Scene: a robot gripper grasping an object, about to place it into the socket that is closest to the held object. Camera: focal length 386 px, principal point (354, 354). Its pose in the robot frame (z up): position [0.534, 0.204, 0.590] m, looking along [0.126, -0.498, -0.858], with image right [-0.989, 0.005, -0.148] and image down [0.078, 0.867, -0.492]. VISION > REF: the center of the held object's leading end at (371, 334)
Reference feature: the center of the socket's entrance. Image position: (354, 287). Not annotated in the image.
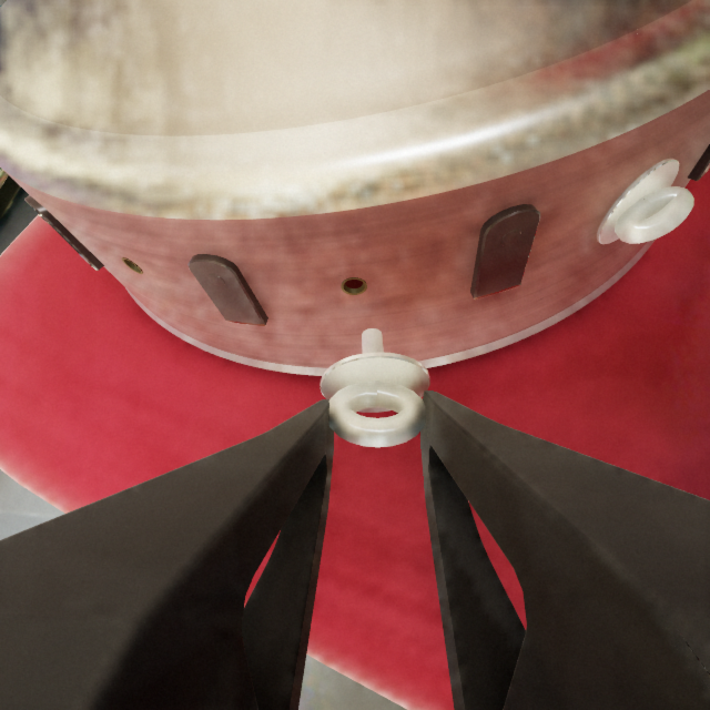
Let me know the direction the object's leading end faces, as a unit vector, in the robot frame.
[0.03, -1.00, -0.08]
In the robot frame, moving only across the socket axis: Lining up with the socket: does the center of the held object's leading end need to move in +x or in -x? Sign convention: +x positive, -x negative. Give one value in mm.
5.1
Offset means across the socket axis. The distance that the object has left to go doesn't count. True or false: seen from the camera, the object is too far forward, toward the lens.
True
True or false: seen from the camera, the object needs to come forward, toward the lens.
False
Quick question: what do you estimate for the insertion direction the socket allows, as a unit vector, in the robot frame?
[0.00, -1.00, 0.00]
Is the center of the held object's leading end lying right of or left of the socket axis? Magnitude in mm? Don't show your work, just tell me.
4.8 mm right
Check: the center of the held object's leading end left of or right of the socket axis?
Right
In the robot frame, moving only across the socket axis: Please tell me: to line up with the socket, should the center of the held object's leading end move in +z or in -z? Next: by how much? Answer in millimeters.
2.3 mm -z
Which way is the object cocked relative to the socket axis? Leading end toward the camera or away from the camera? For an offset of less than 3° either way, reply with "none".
Away
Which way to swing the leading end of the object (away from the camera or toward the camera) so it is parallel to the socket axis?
Toward
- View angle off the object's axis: 52°
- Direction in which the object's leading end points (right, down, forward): [-0.02, -0.82, 0.57]
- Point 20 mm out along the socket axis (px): (354, 343)
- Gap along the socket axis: 19.1 mm
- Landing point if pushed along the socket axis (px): (370, 280)
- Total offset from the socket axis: 5.6 mm
